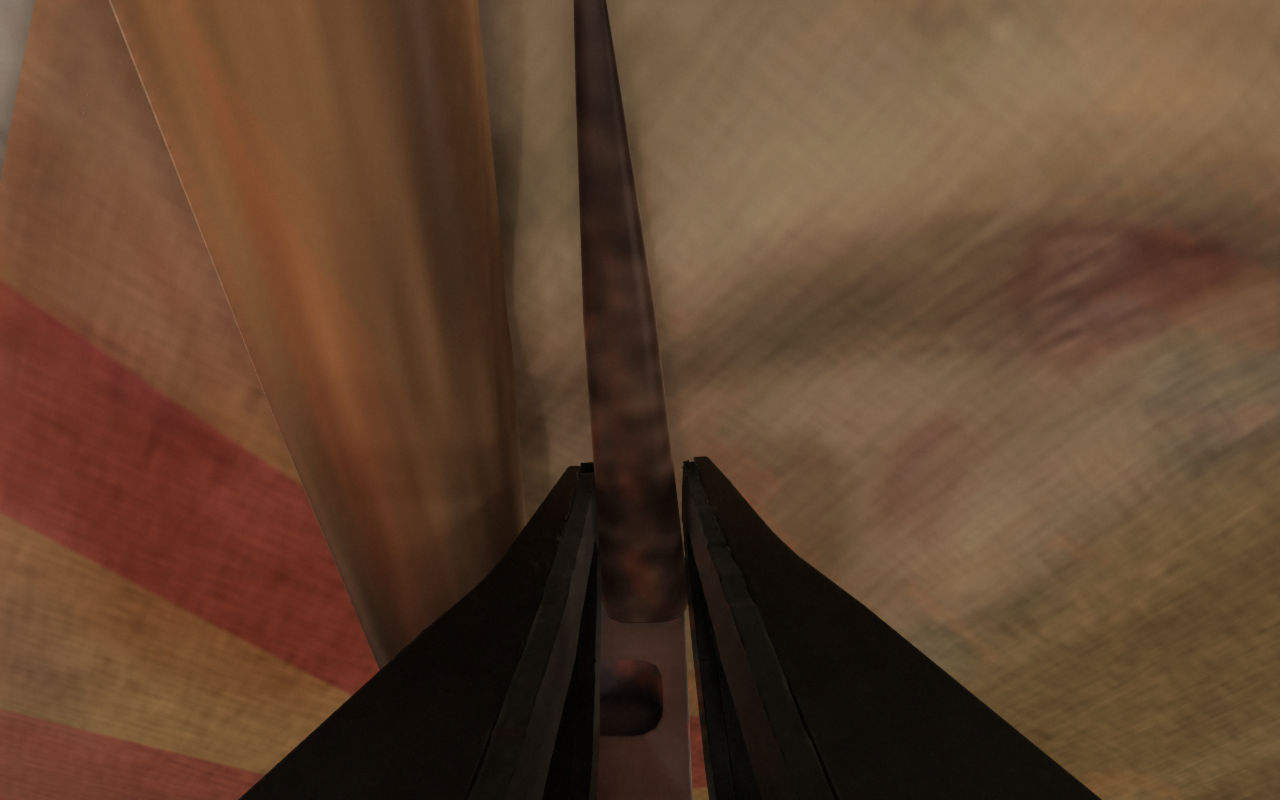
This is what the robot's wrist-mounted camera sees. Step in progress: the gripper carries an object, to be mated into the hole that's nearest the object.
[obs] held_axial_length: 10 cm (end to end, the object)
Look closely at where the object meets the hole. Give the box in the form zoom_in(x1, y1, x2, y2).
zoom_in(360, 140, 1020, 800)
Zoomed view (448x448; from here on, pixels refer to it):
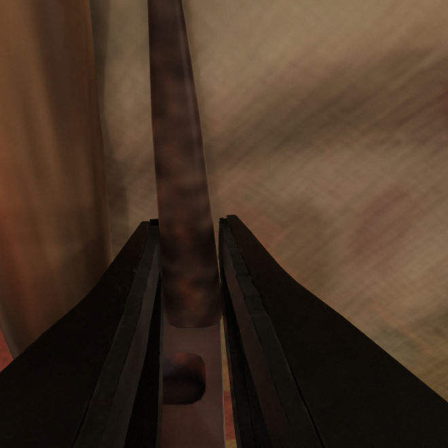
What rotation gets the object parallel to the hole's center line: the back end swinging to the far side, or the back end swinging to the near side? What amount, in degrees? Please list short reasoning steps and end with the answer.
If it were straight, the object would be seen about 41° from end-on
It's seen about 48° from end-on
Its back end leans 48 - 41 = 7° to the far side, so its leading end points to the near side
Answer: near side, 7°
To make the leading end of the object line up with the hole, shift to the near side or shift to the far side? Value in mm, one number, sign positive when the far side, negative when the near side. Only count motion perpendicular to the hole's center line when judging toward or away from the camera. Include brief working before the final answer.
Leading end at [194, 308], hole at [177, 377]
Gap along the axis ≈ 33.9 mm
Pushed straight in, it lands at [201, 379]
Its miss has a component of 6.1 px to the near side
Scale that way ≈ 2.93 px/mm
Offset = 6.1 / 2.93 = 2.1 mm
Answer: 2.1
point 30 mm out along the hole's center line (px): [167, 315]
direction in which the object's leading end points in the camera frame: [0.08, 0.92, 0.37]
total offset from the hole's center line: 8.1 mm
